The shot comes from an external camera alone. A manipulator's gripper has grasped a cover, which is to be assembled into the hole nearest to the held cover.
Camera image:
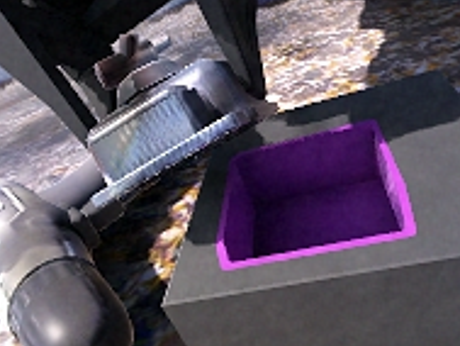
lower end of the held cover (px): (199, 157)
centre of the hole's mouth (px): (303, 184)
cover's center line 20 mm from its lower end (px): (171, 109)
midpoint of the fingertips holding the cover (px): (187, 138)
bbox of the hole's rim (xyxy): [211, 121, 411, 266]
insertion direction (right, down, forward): [0.32, 0.81, 0.50]
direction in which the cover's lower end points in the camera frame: [0.49, 0.87, 0.08]
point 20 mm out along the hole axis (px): (288, 137)
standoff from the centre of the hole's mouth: 20.2 mm
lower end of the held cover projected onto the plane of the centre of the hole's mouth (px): (219, 201)
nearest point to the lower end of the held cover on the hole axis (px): (288, 136)

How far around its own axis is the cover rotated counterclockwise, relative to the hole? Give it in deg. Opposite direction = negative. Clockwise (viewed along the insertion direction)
0

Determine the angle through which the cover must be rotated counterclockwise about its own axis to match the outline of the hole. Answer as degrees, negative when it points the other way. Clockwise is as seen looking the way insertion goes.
0

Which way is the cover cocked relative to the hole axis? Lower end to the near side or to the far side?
near side

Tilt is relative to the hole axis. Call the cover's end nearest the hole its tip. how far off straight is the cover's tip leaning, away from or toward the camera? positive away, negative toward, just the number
-25°

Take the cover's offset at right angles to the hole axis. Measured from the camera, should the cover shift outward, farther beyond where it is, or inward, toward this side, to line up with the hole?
Inward

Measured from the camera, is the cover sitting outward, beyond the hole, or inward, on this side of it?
Outward

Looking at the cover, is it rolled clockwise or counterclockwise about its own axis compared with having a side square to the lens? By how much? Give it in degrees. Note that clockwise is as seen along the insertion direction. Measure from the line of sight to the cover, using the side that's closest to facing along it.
23° clockwise
